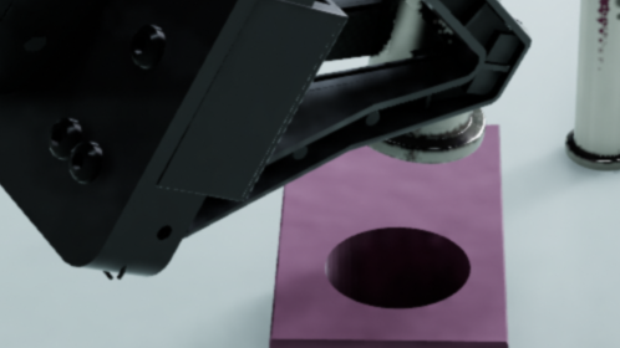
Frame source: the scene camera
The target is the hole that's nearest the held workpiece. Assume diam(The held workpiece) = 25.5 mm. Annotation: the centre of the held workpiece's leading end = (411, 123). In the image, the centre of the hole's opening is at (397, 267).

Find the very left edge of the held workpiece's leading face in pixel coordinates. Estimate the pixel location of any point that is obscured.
(340, 111)

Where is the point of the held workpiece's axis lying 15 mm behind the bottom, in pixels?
(428, 52)

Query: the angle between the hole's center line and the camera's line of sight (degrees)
56°

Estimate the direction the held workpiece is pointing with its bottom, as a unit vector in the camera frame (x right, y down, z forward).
[-0.16, 0.80, 0.57]

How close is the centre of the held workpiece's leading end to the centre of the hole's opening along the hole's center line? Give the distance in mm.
32.2 mm

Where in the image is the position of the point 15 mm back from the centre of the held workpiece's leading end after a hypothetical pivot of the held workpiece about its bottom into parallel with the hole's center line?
(412, 49)

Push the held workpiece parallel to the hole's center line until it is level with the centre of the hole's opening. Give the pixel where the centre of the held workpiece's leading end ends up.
(410, 274)

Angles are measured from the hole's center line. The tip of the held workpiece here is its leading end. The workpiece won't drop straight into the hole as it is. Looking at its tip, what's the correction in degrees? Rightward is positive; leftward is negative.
+11°

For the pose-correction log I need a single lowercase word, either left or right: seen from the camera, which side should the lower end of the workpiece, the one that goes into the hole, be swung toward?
right

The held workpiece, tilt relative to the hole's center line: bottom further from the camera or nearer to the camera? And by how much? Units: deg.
further, 2°

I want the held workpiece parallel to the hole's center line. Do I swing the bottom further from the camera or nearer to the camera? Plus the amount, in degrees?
nearer, 2°

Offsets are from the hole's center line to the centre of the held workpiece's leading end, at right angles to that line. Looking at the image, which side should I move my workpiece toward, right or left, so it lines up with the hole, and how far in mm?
Left, 2.4 mm

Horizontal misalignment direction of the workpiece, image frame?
right

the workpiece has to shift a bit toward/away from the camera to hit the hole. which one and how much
away, 2.5 mm

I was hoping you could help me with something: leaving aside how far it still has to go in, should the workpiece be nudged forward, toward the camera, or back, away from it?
back
